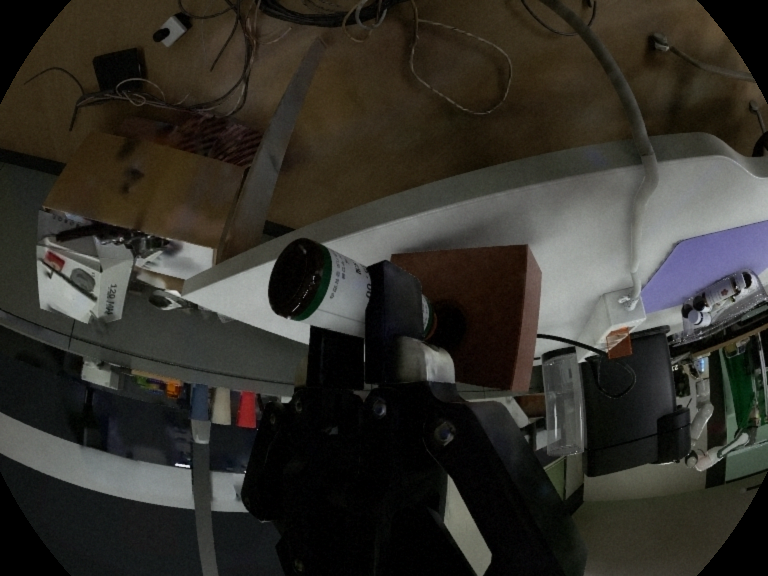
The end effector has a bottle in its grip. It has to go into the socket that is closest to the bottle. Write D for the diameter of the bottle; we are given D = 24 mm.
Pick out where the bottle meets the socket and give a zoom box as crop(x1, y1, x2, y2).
crop(140, 140, 490, 490)
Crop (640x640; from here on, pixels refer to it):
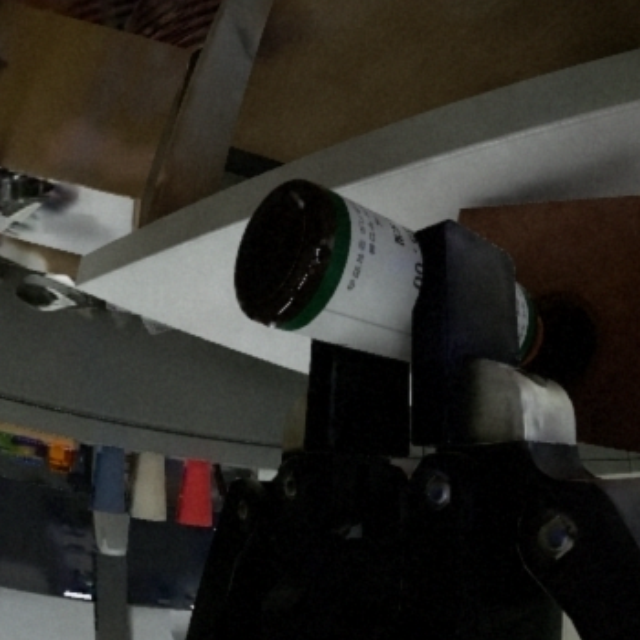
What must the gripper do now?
Shift the bottle 2.2 mm up in the image and 4.8 mm away from the camera. Then guide it straight in.
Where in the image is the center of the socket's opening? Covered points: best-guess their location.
[553, 343]
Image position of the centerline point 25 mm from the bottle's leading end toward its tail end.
[452, 313]
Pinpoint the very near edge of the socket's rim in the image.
[590, 358]
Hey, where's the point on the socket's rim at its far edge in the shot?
[518, 328]
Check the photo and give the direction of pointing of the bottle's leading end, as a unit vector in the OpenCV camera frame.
[0.63, 0.28, 0.72]
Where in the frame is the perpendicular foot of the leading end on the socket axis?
[504, 321]
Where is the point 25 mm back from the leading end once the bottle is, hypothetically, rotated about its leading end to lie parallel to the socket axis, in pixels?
[452, 309]
